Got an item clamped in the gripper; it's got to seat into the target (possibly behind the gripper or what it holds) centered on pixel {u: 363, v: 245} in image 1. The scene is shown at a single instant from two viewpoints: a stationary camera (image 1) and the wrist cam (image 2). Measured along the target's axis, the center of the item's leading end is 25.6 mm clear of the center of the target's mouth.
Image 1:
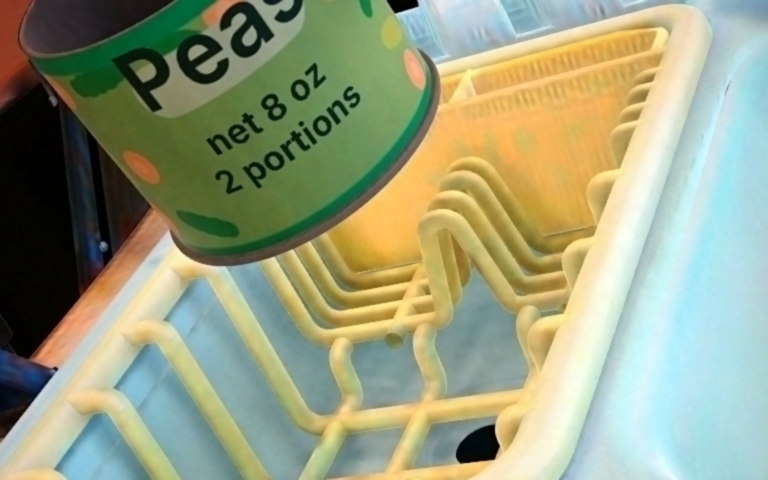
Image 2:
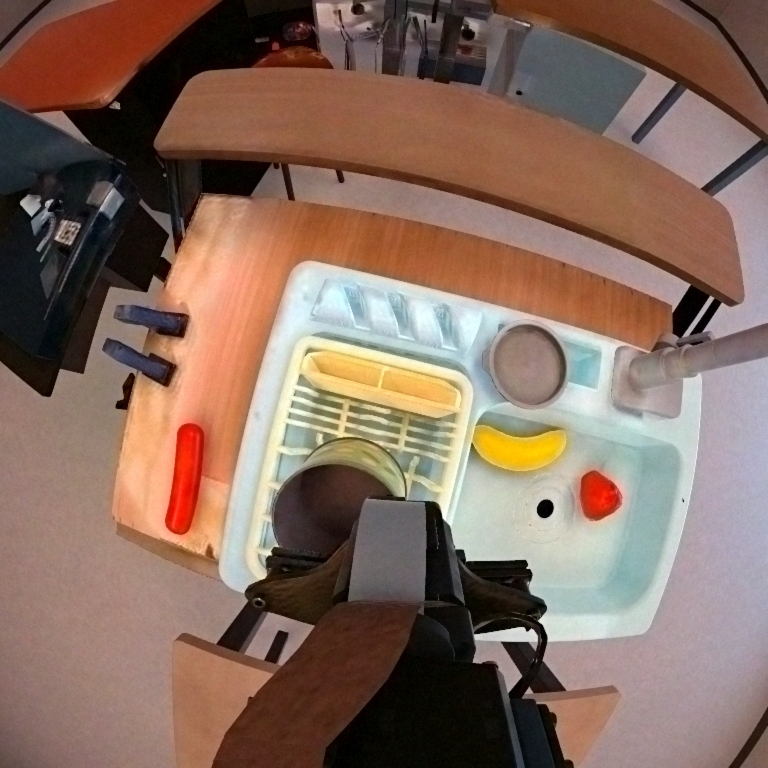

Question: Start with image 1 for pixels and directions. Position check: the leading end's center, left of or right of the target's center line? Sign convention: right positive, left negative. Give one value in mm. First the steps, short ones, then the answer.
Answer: Leading end at (303,152), target at (363,245)
Gap along the axis ≈ 25.6 mm
Pushed straight in, it lands at (355,250)
Its miss has a component of 8.9 px left
Scale that way ≈ 4.57 px/mm
Offset = 8.9 / 4.57 = 1.9 mm
Final answer: -1.9
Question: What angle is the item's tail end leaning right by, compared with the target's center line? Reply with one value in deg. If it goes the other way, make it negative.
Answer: -7
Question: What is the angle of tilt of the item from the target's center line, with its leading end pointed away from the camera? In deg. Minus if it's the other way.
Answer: 7
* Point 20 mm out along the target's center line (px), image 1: (323,170)
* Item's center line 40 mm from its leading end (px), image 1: (197,6)
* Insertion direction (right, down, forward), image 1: [0.42, 0.81, 0.42]
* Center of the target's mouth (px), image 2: (356,483)
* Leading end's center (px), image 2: (351,490)
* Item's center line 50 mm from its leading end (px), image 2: (338,523)
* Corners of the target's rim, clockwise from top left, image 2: (303,343), (467,382), (410,609), (251,571)
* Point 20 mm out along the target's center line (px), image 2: (355,487)
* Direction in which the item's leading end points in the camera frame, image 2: [0.04, -0.04, 1.00]
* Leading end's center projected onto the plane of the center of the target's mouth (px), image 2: (353,484)
